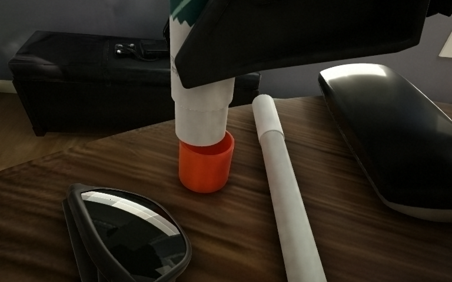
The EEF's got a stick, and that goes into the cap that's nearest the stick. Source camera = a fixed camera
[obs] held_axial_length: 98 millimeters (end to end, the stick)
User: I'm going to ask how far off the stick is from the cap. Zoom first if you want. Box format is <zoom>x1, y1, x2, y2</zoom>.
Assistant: <zoom>80, 0, 360, 280</zoom>
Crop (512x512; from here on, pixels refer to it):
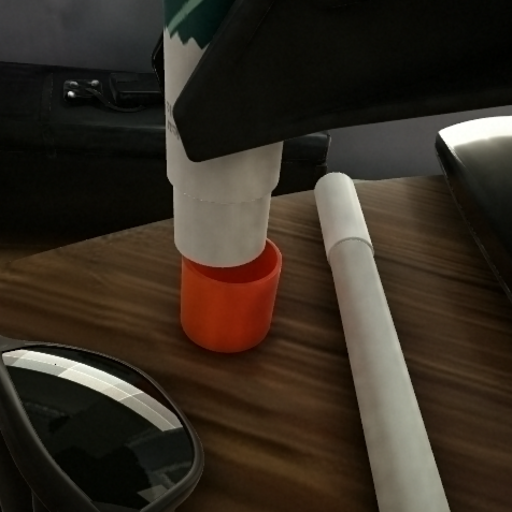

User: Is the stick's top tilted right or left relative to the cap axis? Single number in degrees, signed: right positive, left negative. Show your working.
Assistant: Bottom at (220, 238)
50 mm back along its center line: (229, 41)
If it were straight, that would be at (238, 40)
The difference has a component of 8.2 px left
At about 4.92 px/mm, that's 8.2 / 4.92 = 1.7 mm
Its top leans asin(1.7 / 50) = 2° that way, so its bottom points right
Answer: -2

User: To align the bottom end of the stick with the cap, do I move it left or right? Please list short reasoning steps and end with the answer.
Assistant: Bottom at (220, 238), cap at (232, 254)
Gap along the axis ≈ 5.3 mm
Pushed straight in, it lands at (218, 254)
Its miss has a component of 13.7 px left
Scale that way ≈ 3.77 px/mm
Offset = 13.7 / 3.77 = 3.6 mm
Answer: right

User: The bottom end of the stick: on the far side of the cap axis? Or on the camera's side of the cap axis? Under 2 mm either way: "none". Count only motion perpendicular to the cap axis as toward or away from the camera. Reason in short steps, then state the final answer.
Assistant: Bottom at (220, 238), cap at (232, 254)
Gap along the axis ≈ 5.3 mm
Pushed straight in, it lands at (218, 254)
Its miss has a component of 2.0 px towards the camera
Scale that way ≈ 2.26 px/mm
Offset = 2.0 / 2.26 = 0.9 mm
Answer: none

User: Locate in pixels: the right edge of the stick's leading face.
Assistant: (265, 242)

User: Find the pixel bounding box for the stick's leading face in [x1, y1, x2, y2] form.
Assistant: [174, 213, 265, 267]

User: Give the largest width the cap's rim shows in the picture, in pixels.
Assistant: 90

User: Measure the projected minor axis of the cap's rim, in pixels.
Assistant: 53

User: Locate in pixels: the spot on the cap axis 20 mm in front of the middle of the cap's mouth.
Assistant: (239, 189)

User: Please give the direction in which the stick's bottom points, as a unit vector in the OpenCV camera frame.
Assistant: [-0.09, 0.79, 0.61]
